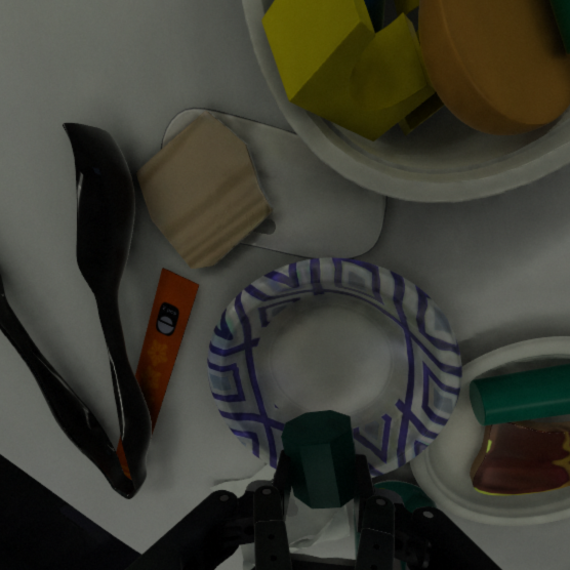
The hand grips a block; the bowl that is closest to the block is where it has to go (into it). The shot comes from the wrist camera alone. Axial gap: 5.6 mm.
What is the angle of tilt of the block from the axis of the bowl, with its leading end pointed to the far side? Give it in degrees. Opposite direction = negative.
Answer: +8

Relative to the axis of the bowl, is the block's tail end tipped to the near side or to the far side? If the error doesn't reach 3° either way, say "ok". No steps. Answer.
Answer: near side

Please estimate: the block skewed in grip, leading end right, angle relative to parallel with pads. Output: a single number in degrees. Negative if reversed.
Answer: +2

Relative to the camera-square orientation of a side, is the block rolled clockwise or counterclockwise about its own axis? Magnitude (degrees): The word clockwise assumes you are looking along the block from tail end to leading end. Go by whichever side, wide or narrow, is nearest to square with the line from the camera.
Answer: 13° counterclockwise

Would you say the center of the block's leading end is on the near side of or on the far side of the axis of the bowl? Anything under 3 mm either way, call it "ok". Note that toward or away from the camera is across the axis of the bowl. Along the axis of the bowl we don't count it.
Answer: far side

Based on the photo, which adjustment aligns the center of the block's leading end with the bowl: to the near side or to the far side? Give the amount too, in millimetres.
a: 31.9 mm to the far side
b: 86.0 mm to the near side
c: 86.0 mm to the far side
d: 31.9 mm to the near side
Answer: d

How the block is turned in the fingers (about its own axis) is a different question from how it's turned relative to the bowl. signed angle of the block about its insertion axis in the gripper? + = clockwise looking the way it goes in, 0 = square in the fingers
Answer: -11°

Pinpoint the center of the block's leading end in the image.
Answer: x=323, y=439

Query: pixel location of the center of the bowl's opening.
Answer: x=325, y=391

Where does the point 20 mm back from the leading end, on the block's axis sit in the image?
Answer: x=321, y=457

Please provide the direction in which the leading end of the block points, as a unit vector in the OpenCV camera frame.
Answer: [0.16, -0.31, 0.94]

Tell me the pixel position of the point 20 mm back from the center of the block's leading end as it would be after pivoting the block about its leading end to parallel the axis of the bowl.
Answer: x=321, y=461

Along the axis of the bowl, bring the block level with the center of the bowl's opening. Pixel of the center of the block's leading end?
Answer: x=323, y=434
